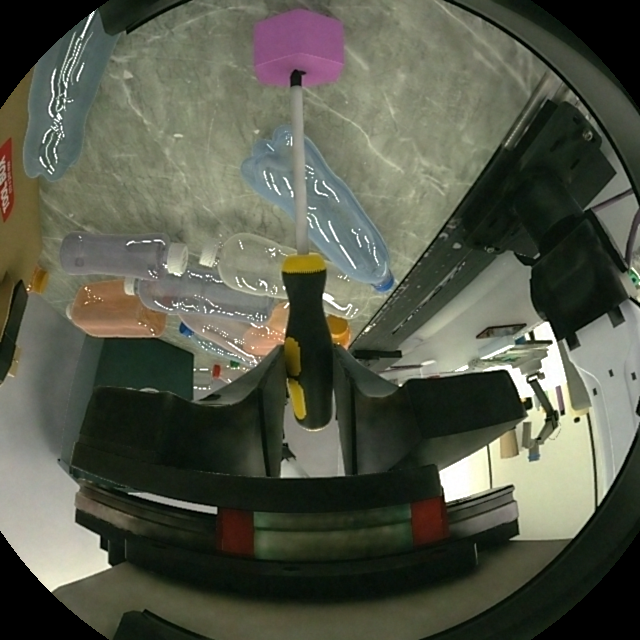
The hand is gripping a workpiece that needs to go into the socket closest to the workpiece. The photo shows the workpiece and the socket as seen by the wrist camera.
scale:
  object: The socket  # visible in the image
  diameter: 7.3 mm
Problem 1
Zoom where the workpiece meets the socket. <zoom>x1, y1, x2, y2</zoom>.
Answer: <zoom>260, 20, 360, 120</zoom>
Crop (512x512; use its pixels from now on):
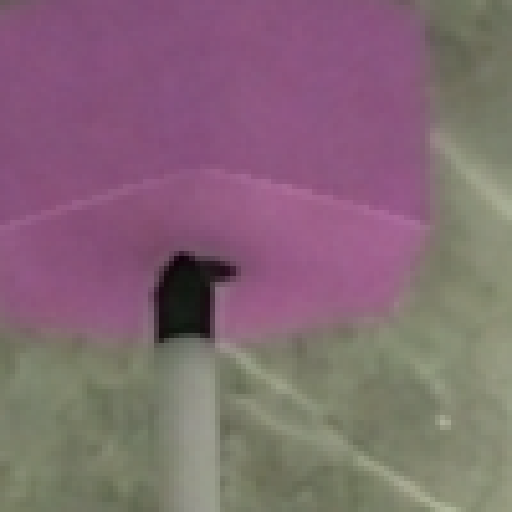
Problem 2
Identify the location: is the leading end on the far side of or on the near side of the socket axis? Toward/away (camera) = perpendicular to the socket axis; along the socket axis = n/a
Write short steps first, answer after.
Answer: Leading end at [182, 256], socket at [198, 272]
Gap along the axis ≈ 0.6 mm
Pushed straight in, it lands at [182, 251]
Its miss has a component of 22.3 px to the near side
Scale that way ≈ 3.61 px/mm
Offset = 22.3 / 3.61 = 6.2 mm
=> near side
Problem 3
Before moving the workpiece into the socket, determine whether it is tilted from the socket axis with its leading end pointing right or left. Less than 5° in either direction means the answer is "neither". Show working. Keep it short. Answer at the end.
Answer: Leading end at [182, 256]
20 mm back along its center line: [186, 416]
If it were straight, that would be at [185, 427]
The difference has a component of 1.7 px right
At about 10.63 px/mm, that's 1.7 / 10.63 = 0.2 mm
Its back end leans asin(0.2 / 20) = 1° that way, so its leading end points left
=> neither
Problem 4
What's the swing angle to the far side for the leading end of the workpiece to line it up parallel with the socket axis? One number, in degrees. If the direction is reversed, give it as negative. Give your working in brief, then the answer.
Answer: If it were straight, the workpiece would be seen about 65° from end-on
It's seen about 57° from end-on
Its back end leans 65 - 57 = 8° to the near side, so its leading end points to the far side
=> -8
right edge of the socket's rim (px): [235, 272]
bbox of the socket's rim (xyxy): [162, 260, 234, 285]
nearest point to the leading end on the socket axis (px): [198, 277]
